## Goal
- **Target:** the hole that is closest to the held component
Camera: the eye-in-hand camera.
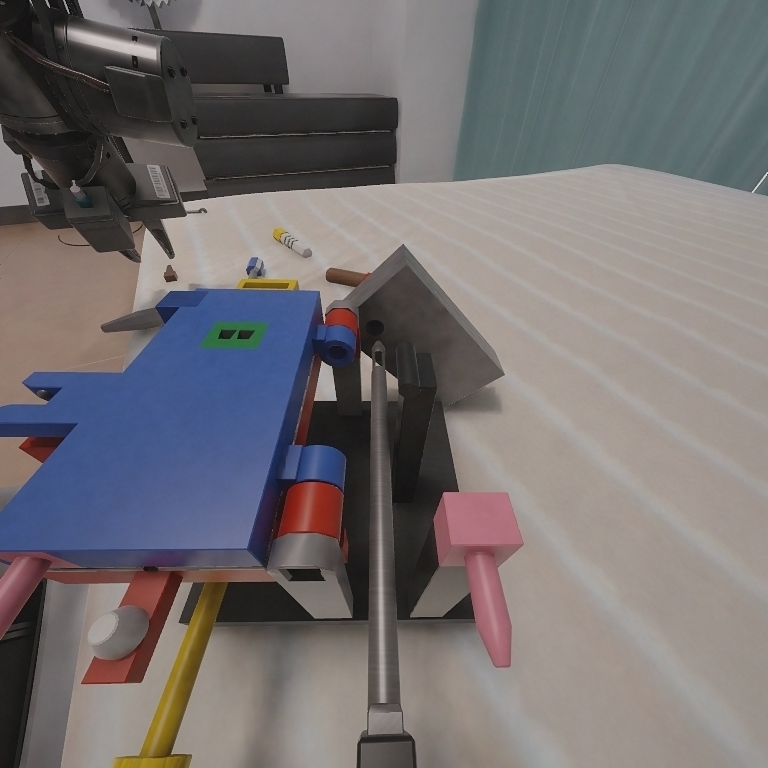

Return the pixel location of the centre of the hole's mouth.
(374, 327)
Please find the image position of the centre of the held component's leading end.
(378, 343)
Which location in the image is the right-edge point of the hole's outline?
(384, 328)
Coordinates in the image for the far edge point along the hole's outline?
(374, 335)
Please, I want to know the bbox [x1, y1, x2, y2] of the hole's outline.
[365, 319, 384, 335]
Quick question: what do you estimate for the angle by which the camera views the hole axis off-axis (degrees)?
35
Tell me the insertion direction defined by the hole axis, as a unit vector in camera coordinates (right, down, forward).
[-0.01, -0.71, 0.70]
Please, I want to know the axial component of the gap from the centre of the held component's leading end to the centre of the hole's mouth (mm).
16.4
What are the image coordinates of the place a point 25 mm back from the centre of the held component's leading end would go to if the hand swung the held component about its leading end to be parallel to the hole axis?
(378, 371)
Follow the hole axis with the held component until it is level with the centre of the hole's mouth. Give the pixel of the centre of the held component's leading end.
(378, 327)
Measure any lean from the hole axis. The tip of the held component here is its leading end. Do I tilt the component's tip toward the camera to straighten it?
Yes.
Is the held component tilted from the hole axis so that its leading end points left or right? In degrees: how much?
1° left
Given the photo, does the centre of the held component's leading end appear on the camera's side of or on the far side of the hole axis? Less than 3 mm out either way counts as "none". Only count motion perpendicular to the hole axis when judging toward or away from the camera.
none
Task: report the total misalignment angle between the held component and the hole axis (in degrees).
2
